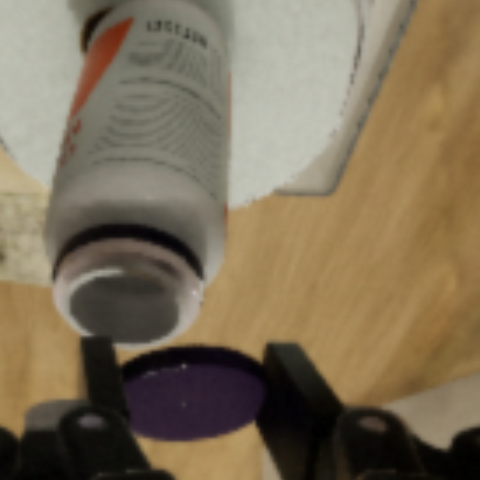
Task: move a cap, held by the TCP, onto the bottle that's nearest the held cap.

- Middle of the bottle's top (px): (124, 312)
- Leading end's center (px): (185, 388)
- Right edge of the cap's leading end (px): (268, 387)
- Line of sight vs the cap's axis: 61 deg
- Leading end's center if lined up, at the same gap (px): (113, 386)
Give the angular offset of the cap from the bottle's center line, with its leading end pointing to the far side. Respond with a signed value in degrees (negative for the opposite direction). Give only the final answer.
-4
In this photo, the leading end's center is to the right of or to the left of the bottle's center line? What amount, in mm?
Right, 16.7 mm
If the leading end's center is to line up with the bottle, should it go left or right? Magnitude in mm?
Left, 16.7 mm
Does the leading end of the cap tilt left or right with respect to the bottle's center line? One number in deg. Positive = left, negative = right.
8
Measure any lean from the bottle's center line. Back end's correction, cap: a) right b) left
b
